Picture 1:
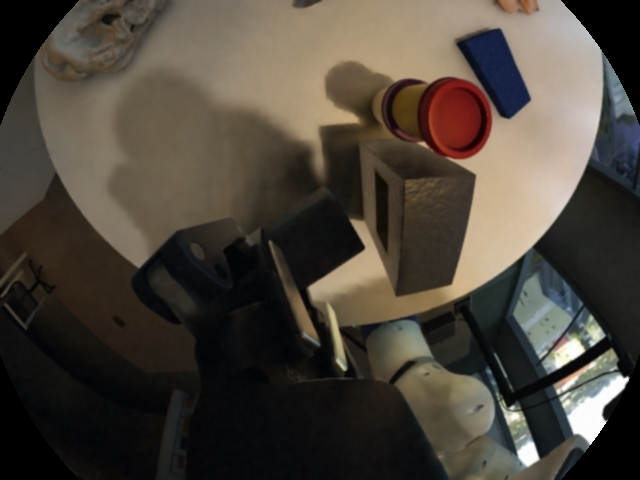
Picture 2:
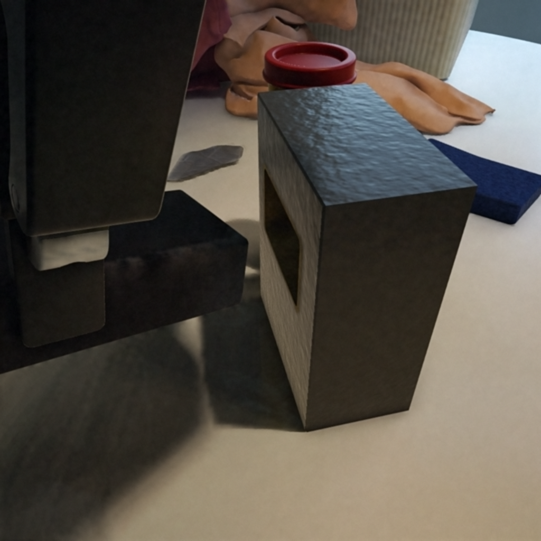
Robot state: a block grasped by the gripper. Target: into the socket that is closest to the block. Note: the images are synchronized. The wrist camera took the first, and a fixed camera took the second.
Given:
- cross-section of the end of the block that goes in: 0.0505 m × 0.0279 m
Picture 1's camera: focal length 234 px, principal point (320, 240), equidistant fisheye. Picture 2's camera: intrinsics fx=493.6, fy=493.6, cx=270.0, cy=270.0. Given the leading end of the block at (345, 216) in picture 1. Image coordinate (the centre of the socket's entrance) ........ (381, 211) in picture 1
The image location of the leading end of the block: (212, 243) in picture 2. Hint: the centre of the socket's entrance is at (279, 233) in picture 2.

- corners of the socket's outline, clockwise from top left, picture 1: (374, 169), (388, 184), (387, 253), (376, 231)
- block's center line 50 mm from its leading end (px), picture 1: (288, 254)
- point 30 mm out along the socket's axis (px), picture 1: (341, 217)
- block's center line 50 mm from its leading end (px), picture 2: (81, 269)
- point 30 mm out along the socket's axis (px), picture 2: (204, 244)
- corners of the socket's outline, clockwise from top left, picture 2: (264, 165), (300, 241), (296, 309), (264, 228)
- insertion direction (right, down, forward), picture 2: [0.97, -0.15, 0.18]
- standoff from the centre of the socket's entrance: 27.1 mm
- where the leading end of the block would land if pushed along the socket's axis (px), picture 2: (279, 234)
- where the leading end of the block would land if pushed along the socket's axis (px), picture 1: (381, 211)
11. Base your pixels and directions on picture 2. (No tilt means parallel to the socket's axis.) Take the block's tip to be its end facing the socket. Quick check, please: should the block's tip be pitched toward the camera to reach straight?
Yes
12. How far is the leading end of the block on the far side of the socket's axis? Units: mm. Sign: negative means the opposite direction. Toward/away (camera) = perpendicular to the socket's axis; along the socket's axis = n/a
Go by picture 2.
0.0
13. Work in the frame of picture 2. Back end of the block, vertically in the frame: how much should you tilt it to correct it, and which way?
3°, up
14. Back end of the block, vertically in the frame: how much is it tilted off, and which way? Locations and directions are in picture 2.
3°, down
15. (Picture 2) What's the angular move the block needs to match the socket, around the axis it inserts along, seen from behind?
6 degrees clockwise
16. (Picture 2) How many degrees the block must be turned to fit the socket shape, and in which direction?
6° clockwise
